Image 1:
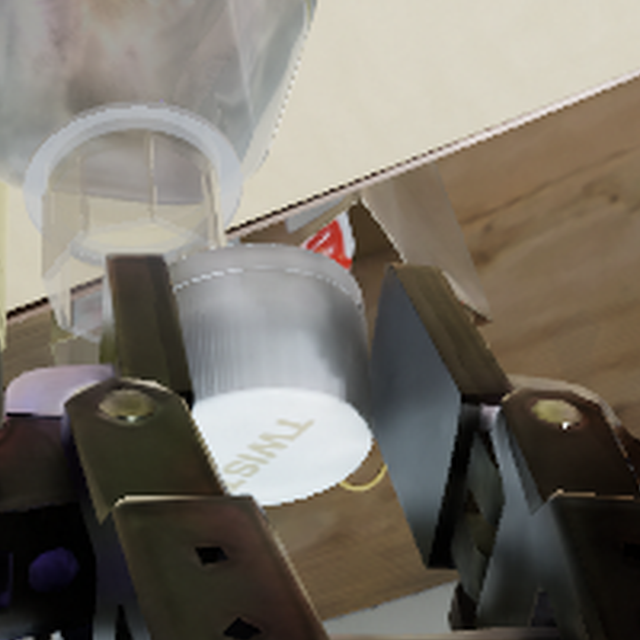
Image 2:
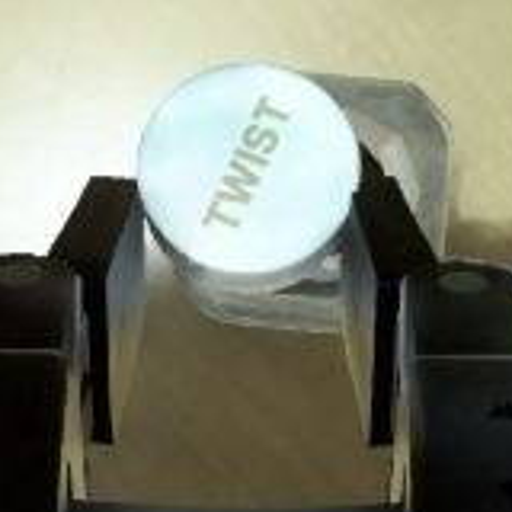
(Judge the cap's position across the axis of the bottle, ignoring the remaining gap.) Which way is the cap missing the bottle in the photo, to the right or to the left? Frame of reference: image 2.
It's missing it to the left.
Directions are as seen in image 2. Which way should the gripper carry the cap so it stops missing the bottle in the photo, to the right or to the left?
It should carry it to the right.
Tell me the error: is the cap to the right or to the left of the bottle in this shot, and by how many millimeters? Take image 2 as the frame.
To the left, 14.1 millimeters
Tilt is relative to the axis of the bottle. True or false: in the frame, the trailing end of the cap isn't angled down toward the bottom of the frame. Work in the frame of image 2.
True
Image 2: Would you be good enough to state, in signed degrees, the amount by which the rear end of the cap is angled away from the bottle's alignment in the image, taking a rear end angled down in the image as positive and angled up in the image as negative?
-7°
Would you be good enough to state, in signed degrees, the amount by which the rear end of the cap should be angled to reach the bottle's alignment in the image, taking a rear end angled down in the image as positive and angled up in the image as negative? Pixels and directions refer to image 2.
+7°
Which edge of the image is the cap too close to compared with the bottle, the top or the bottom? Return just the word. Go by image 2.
bottom
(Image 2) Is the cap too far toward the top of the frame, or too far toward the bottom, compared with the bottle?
Too far toward the bottom
